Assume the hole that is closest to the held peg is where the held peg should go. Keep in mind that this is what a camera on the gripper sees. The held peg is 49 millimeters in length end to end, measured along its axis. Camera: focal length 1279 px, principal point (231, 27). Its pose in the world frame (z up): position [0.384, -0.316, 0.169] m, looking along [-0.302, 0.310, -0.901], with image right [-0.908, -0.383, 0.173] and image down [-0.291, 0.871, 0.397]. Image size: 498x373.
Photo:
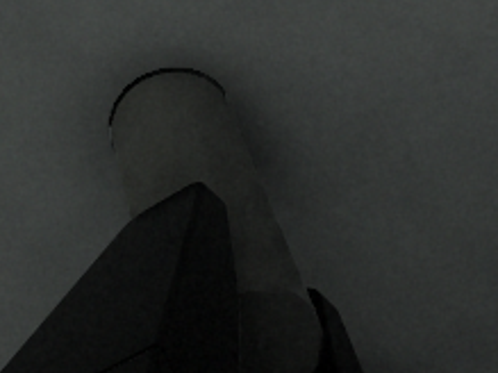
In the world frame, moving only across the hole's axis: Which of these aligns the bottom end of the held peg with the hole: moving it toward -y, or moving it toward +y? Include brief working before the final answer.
Move to the right ≈ 0.1 mm, along [-0.81, -0.58, 0.00]
Move away from the viewer ≈ 2.2 mm, along [-0.58, 0.81, 0.00]
y: 0.1 × -0.58 + 2.2 × 0.81 = 1.7 mm
=> +y
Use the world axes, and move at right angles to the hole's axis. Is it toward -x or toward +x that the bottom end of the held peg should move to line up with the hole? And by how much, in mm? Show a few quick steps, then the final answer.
Move to the right ≈ 0.1 mm, along [-0.81, -0.58, 0.00]
Move away from the viewer ≈ 2.2 mm, along [-0.58, 0.81, 0.00]
x: 0.1 × -0.81 + 2.2 × -0.58 = -1.4 mm
=> 1.4 mm -x
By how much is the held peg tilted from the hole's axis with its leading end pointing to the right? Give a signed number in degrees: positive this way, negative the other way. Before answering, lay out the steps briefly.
Leading end at (171, 125)
30 mm back along its center line: (211, 248)
If it were straight, that would be at (206, 249)
The difference has a component of 5.1 px to the right
At about 8.91 px/mm, that's 5.1 / 8.91 = 0.6 mm
Its back end leans asin(0.6 / 30) = 1° that way, so its leading end points to the left
=> -1
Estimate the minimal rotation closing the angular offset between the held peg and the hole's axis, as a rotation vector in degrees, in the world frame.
[0, 1, 0]
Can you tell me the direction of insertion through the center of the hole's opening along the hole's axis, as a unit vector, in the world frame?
[0.00, 0.00, -1.00]
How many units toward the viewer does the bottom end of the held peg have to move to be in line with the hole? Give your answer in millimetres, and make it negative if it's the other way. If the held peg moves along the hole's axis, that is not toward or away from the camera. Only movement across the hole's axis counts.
-2.2
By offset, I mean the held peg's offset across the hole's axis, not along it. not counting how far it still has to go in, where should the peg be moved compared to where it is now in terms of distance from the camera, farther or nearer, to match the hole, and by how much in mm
farther, 2.2 mm
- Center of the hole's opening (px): (172, 125)
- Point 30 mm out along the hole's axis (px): (205, 245)
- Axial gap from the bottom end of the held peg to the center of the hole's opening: 3.9 mm
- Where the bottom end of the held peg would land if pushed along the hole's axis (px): (167, 111)
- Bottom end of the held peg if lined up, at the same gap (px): (175, 138)
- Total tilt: 1°
